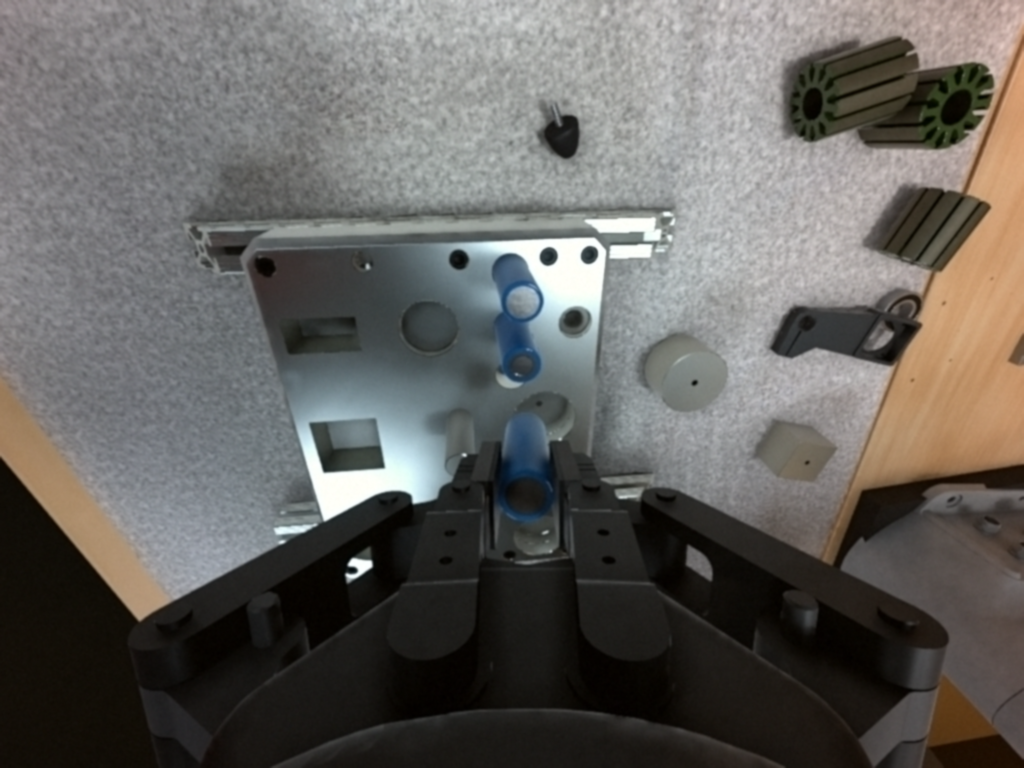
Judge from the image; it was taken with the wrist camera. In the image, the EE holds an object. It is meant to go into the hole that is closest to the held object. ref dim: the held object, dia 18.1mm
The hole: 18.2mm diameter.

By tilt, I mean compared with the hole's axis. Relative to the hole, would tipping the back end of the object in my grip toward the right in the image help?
Yes
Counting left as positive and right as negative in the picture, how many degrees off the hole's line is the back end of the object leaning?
4°
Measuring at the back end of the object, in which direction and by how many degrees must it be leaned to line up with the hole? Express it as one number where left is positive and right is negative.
-4°
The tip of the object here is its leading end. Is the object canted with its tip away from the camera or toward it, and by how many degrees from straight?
Tip away from the camera, 17°
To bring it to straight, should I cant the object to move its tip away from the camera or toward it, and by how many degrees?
Tip toward the camera, 17°
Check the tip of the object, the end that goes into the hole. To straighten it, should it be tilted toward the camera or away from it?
Toward the camera
